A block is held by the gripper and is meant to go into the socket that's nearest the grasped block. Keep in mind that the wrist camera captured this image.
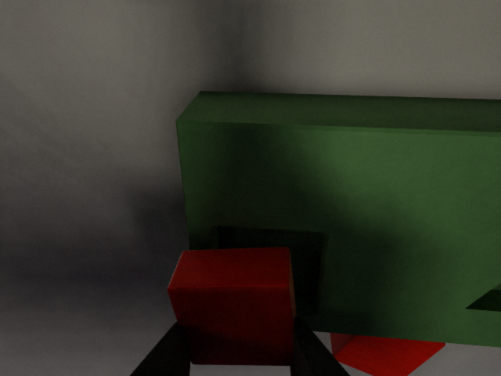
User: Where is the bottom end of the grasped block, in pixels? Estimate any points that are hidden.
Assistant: (242, 287)
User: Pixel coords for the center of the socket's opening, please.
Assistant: (267, 273)
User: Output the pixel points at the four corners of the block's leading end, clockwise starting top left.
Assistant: (181, 249), (289, 245), (297, 322), (202, 323)
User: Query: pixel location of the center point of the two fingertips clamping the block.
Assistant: (239, 334)
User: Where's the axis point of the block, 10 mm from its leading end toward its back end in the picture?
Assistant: (237, 313)
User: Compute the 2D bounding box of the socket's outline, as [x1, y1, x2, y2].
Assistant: [210, 225, 329, 316]
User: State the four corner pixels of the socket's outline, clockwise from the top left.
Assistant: (210, 225), (329, 232), (318, 316), (215, 307)
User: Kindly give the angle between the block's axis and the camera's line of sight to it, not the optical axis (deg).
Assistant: 46
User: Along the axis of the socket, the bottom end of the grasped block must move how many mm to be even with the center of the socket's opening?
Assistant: 4.1 mm
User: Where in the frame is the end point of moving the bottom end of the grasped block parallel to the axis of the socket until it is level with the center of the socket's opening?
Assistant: (243, 278)
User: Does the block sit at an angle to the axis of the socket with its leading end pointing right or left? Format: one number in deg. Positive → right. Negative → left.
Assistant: 0
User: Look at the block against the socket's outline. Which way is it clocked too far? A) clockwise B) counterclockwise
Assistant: B
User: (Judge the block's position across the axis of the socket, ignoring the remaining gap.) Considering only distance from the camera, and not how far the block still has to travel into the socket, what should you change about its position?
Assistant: Move it closer to the camera
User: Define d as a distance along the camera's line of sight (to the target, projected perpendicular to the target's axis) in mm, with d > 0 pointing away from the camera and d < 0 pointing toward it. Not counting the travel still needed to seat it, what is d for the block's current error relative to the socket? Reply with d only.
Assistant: 3.4
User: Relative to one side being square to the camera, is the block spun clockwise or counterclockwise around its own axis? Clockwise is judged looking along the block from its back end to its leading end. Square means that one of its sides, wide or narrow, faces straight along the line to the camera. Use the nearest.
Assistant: Counterclockwise
